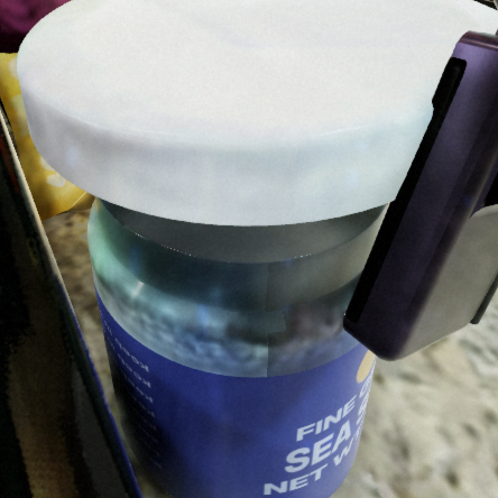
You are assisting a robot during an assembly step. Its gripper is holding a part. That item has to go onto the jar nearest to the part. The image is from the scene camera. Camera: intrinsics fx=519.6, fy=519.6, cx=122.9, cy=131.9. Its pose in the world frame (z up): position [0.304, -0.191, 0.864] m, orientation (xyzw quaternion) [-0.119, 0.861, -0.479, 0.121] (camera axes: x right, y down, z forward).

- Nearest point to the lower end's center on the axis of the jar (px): (235, 54)
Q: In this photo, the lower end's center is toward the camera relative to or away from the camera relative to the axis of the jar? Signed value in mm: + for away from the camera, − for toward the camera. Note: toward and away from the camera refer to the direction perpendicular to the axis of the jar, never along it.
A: -13.3
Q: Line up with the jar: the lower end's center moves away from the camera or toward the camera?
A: Away
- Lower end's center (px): (232, 86)
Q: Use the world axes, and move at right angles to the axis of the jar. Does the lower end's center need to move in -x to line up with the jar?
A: No
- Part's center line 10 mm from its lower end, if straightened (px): (233, 26)
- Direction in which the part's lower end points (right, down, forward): [0.11, 0.85, 0.52]
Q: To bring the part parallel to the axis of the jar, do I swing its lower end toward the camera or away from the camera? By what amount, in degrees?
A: Toward, 1°
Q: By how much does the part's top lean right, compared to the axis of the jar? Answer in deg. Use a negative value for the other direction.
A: -1
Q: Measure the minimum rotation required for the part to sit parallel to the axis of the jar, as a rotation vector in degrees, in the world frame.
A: [1, -1, 0]
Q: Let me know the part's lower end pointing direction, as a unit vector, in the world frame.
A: [-0.01, -0.02, -1.00]
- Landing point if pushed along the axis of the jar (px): (231, 195)
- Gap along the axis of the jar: 22.0 mm
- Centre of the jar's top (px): (233, 154)
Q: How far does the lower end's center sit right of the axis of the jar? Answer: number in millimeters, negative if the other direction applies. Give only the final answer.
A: -0.3
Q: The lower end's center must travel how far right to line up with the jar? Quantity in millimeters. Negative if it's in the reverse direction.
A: +0.3
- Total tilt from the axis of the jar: 1°
